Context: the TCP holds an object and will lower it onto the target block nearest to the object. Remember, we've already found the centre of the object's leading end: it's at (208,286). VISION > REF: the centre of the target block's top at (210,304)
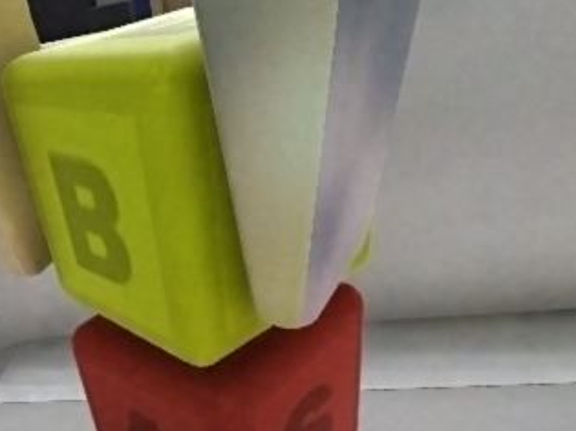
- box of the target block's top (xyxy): [66, 246, 364, 395]
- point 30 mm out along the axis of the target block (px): (182,91)
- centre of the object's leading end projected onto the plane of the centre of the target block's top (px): (210,301)
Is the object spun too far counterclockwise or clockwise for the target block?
Clockwise
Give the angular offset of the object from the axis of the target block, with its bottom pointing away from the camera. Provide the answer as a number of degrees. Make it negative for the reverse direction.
+1
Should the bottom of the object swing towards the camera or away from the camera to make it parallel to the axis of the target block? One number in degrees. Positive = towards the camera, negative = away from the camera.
+1
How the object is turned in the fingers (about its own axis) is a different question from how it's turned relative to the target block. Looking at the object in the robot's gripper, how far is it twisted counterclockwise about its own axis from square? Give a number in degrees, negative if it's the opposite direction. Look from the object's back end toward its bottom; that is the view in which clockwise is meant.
-16
